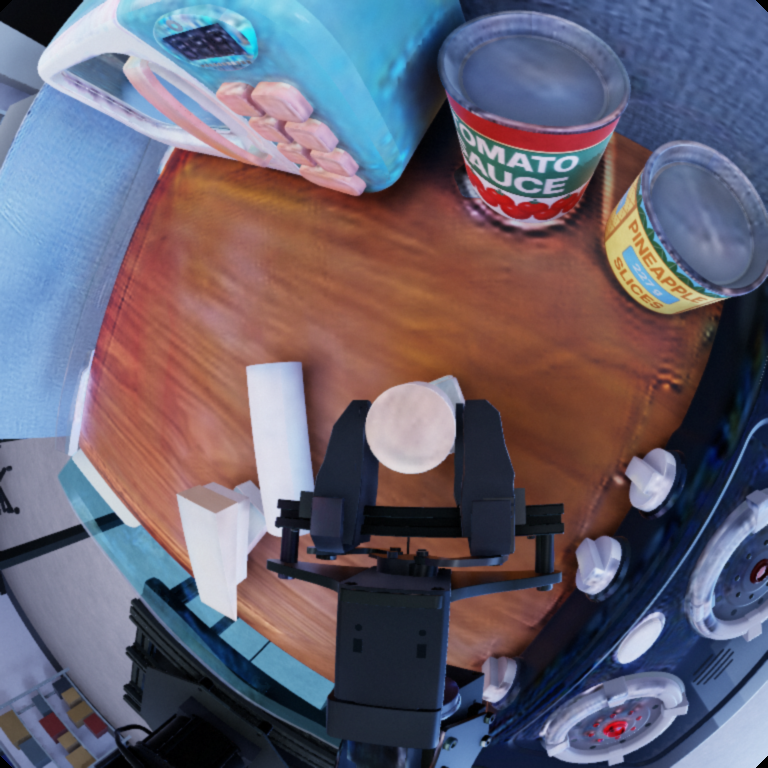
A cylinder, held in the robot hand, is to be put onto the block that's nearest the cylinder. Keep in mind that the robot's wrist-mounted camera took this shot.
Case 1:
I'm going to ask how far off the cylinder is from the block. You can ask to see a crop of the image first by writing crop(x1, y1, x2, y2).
crop(300, 310, 510, 520)
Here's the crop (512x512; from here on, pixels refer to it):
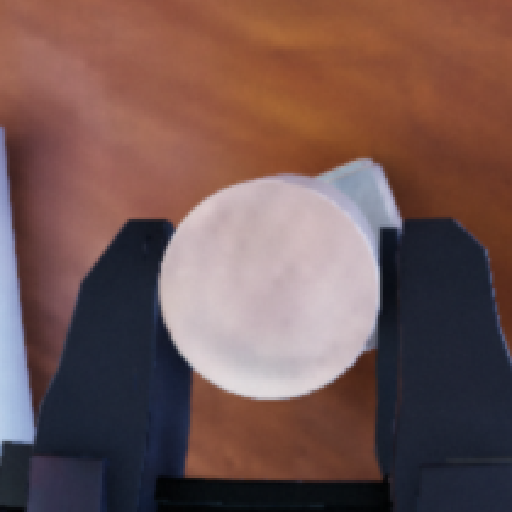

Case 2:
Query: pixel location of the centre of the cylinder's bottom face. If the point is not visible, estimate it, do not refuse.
(288, 264)

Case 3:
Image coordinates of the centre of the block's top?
(316, 277)

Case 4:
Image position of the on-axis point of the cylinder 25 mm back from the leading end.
(271, 287)

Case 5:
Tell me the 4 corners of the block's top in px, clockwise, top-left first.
(202, 228), (371, 161), (434, 327), (263, 386)

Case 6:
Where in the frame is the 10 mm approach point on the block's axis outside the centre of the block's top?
(306, 286)

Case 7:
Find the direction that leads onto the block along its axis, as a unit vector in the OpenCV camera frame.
[0.28, -0.04, 0.96]

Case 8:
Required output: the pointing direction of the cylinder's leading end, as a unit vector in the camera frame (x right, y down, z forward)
[0.18, -0.03, 0.98]

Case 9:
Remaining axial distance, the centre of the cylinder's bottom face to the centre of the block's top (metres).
Hard to tell when looking along the axis: roughly 0.0000 to 0.0110 m. A side view would help.

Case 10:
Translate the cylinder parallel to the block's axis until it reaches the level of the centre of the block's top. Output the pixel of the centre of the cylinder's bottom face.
(292, 261)

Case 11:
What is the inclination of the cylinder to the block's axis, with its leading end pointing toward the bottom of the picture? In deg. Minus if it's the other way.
+1

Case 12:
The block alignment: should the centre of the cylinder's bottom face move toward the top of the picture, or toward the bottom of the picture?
Down

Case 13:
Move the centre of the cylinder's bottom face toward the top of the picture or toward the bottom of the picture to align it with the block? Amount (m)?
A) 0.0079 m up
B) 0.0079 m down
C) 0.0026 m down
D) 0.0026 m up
C

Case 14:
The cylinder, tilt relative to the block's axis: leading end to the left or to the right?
Left

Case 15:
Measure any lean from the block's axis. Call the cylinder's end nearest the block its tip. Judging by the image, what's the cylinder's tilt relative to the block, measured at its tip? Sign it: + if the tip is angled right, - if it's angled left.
-6°

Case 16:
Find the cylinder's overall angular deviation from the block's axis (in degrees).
6 degrees
